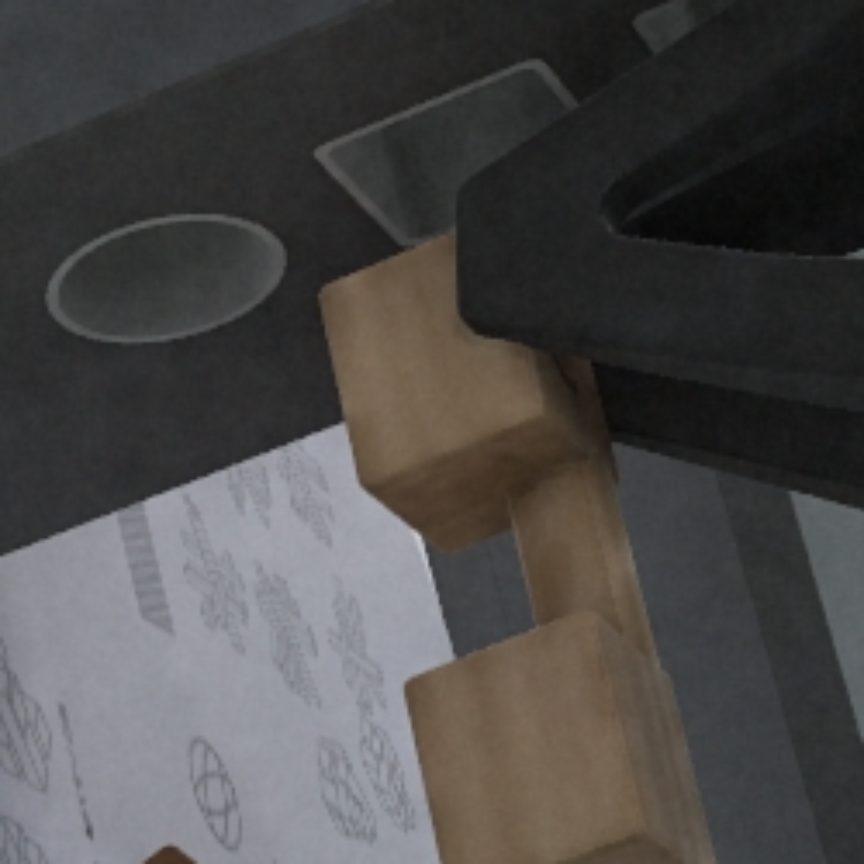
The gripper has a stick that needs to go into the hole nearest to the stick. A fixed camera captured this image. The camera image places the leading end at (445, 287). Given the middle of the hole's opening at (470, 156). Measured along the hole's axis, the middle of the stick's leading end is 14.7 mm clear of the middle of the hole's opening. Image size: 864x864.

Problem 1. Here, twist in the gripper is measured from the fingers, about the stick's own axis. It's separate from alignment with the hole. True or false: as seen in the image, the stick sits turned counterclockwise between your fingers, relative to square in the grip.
True
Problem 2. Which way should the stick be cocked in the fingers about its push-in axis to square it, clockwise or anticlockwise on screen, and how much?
clockwise, 6°
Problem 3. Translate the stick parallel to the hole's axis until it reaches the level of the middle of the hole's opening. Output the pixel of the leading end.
(412, 154)
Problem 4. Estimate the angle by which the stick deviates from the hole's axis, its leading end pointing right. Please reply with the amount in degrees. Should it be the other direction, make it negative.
1
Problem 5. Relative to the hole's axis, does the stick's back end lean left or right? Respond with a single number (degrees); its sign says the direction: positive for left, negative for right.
1
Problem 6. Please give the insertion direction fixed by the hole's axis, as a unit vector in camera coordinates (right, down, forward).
[-0.21, -0.87, 0.45]
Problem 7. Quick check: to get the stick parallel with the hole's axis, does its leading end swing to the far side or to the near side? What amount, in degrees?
1° to the near side
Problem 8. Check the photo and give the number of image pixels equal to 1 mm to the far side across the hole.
5.4
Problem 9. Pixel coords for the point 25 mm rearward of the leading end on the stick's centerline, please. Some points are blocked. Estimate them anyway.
(500, 522)
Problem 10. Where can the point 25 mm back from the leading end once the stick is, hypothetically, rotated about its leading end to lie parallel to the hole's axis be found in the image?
(504, 524)
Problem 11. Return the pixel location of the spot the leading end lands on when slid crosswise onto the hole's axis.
(503, 288)
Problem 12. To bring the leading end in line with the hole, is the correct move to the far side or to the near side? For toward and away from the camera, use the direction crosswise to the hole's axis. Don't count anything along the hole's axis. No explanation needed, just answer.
Far side
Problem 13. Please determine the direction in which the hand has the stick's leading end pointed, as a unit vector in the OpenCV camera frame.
[-0.19, -0.86, 0.47]
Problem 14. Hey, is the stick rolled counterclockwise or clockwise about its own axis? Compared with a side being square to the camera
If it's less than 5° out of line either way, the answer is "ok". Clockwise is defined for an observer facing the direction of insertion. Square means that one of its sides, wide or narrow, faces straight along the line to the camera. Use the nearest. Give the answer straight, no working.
Counterclockwise
